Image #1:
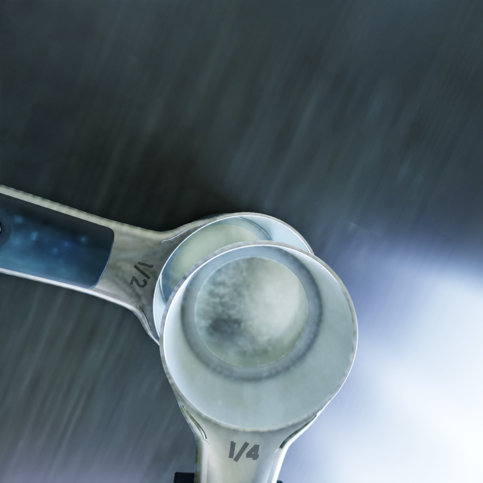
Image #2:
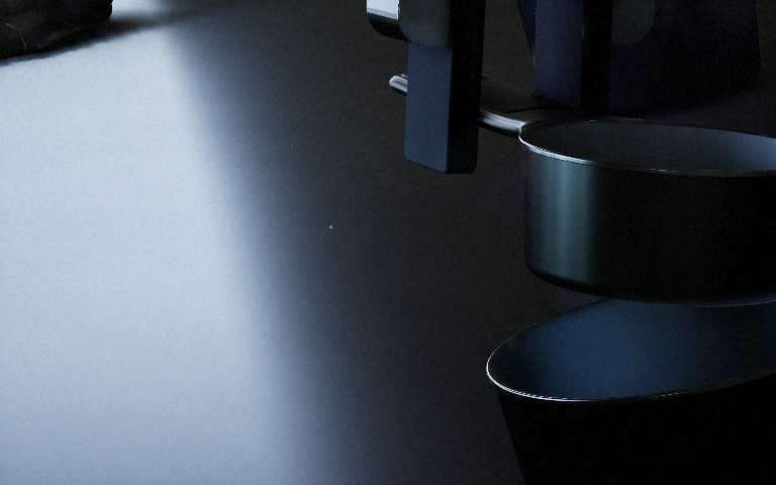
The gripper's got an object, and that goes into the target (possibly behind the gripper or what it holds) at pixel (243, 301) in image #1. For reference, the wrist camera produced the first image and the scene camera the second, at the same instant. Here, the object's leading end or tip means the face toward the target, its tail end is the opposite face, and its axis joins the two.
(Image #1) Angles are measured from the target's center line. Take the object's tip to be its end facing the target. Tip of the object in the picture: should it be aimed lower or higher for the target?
higher
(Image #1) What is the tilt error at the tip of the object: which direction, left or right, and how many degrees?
Right, 13°
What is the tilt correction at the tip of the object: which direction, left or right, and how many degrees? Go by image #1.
Left, 13°
